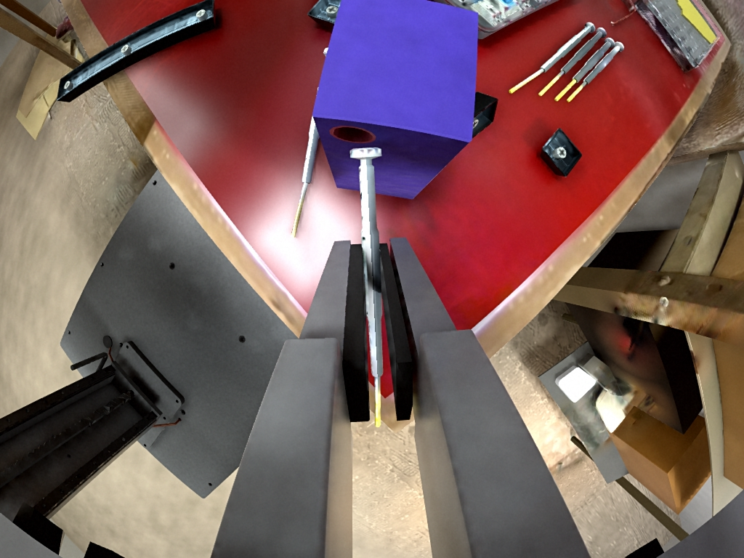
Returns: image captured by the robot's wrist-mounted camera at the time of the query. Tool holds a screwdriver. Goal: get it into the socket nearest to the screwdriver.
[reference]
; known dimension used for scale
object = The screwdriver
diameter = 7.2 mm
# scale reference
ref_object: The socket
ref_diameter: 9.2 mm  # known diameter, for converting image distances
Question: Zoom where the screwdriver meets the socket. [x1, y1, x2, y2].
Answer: [280, 70, 500, 290]
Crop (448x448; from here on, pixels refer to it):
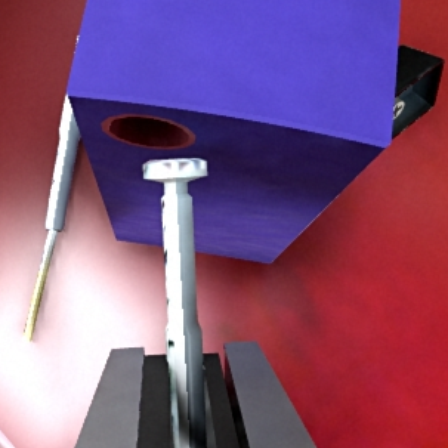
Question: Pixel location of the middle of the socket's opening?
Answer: (148, 132)
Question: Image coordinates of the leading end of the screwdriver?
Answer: (174, 159)
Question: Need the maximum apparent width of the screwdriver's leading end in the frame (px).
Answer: 63 px
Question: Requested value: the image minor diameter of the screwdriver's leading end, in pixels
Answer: 0 px
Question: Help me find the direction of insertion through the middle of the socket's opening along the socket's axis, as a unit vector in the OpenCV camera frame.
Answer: [0.15, -0.99, -0.07]
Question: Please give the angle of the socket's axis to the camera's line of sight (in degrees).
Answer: 69.7°
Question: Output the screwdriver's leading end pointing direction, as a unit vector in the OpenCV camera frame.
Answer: [-0.04, -0.92, -0.39]
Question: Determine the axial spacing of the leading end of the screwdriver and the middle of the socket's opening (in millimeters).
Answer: 3 mm
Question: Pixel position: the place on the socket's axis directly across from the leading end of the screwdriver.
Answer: (144, 154)
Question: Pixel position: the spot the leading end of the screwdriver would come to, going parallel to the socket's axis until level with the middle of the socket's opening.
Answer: (178, 137)
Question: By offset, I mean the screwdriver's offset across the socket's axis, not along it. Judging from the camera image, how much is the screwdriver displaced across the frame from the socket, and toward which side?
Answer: 3 mm toward the right
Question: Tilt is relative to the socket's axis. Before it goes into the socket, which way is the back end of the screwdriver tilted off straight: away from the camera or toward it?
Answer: The back end is tilted 17.9° away from the camera.
